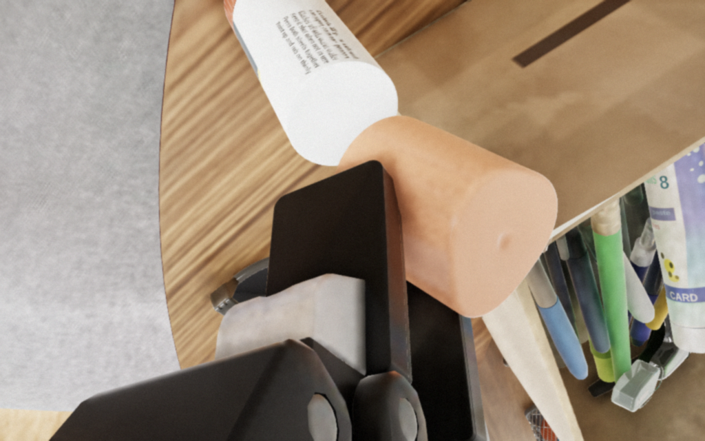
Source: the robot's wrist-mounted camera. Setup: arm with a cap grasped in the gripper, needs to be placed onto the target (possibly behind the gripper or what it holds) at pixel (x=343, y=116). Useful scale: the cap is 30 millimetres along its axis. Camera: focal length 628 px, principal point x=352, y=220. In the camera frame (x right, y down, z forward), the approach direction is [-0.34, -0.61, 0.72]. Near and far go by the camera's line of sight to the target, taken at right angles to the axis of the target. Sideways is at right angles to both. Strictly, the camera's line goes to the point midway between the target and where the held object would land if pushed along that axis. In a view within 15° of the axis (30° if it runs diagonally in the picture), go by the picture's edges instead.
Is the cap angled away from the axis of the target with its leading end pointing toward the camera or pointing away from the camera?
away

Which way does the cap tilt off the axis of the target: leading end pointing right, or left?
left

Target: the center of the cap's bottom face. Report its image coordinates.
x=387, y=184

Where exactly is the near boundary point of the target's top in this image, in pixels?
x=314, y=73

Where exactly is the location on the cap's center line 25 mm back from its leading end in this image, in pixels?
x=482, y=230

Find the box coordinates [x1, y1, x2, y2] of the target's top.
[286, 62, 398, 165]

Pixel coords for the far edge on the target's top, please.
x=369, y=155

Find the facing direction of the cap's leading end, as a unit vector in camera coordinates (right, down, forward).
[-0.60, -0.35, 0.72]

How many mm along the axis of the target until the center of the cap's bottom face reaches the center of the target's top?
26.9 mm

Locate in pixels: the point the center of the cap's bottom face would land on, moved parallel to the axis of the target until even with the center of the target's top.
x=342, y=117

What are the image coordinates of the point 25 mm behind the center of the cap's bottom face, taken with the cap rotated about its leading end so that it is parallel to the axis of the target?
x=443, y=269
